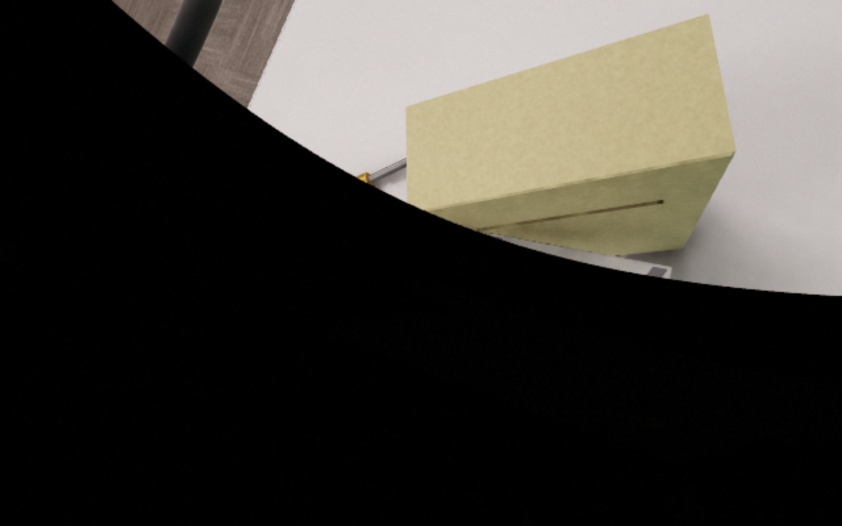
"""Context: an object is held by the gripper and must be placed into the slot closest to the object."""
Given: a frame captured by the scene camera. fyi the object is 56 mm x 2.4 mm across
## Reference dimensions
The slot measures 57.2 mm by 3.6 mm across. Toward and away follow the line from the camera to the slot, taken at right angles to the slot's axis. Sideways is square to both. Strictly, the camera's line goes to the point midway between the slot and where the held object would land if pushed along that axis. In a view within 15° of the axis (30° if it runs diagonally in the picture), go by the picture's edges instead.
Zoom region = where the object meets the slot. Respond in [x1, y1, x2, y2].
[410, 90, 730, 410]
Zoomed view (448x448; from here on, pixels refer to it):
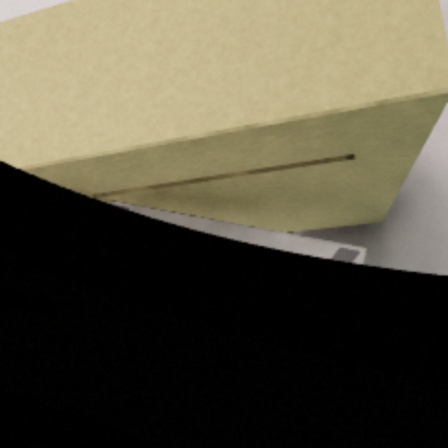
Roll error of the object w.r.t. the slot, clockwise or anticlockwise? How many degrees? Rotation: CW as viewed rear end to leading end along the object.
5° clockwise
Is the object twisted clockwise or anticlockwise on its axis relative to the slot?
Clockwise
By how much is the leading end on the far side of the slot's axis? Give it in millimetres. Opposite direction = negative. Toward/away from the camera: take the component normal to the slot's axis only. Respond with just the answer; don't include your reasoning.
+4.4
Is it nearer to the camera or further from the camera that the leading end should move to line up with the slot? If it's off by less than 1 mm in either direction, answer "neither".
Nearer
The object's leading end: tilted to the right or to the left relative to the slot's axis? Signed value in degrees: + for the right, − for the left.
+18
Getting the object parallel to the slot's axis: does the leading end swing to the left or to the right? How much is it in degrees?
18° left
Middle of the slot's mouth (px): [213, 178]
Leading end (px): [228, 222]
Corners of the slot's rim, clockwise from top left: [90, 194], [358, 153], [356, 158], [95, 198]
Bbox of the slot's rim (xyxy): [90, 153, 358, 198]
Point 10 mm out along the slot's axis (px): [217, 220]
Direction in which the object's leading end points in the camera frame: [0.28, -0.95, 0.13]
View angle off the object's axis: 76°
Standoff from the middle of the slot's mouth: 9.8 mm
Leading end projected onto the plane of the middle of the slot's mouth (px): [223, 182]
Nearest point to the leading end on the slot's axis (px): [217, 219]
